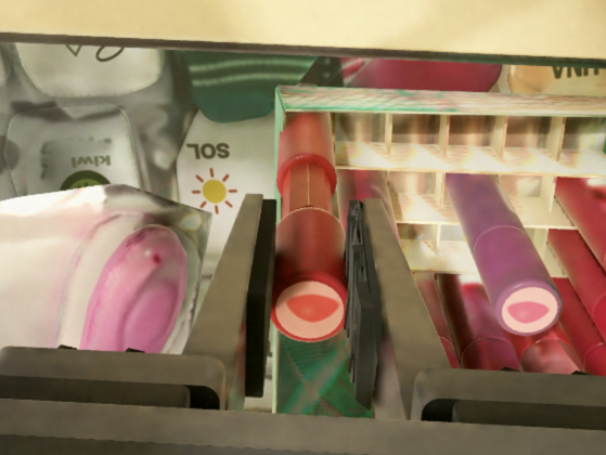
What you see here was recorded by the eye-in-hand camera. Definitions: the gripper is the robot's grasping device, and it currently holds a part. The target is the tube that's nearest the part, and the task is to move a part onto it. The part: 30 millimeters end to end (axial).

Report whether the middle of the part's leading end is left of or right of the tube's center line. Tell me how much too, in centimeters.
right, 0.05 cm

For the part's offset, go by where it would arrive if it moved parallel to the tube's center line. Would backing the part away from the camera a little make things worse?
No

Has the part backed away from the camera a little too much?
No

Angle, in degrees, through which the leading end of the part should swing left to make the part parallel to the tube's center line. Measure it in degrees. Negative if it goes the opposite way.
1

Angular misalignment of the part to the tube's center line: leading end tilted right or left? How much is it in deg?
right, 1 degree
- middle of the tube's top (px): (307, 227)
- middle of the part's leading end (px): (309, 238)
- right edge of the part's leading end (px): (345, 238)
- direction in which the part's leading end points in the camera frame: [0.06, -0.44, 0.90]
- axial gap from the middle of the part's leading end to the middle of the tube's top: 0.95 cm
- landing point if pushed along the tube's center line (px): (309, 220)
